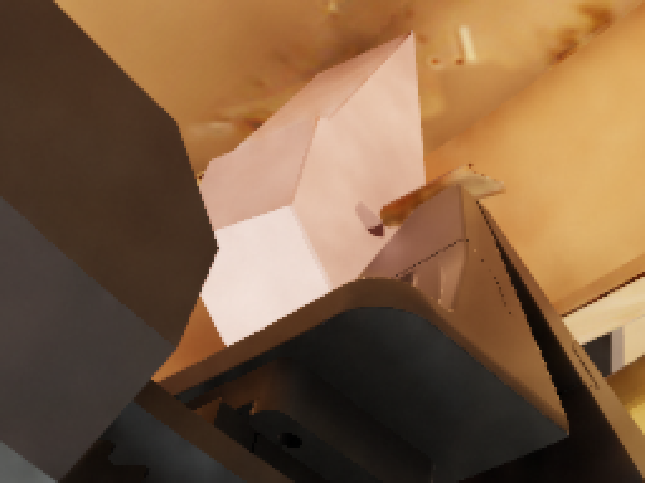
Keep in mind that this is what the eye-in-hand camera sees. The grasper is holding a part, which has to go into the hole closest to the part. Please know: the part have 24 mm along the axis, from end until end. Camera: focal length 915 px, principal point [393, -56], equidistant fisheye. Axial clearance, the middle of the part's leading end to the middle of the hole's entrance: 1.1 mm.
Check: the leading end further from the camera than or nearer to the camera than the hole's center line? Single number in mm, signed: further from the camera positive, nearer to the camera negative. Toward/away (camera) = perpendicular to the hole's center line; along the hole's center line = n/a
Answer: 2.7

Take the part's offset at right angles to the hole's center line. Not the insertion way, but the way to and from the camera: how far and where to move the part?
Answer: 2.7 mm closer to the camera

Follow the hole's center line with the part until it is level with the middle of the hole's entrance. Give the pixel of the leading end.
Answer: [377, 219]

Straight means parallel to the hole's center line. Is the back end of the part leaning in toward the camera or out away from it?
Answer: away

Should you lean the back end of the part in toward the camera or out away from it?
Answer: toward

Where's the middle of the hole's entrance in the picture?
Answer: [370, 221]

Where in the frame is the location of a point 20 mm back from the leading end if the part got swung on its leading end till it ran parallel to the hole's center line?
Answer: [472, 186]

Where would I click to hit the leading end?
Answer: [382, 217]

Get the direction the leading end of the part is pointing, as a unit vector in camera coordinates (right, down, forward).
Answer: [-0.89, 0.39, 0.24]

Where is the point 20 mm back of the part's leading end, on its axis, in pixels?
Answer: [480, 183]
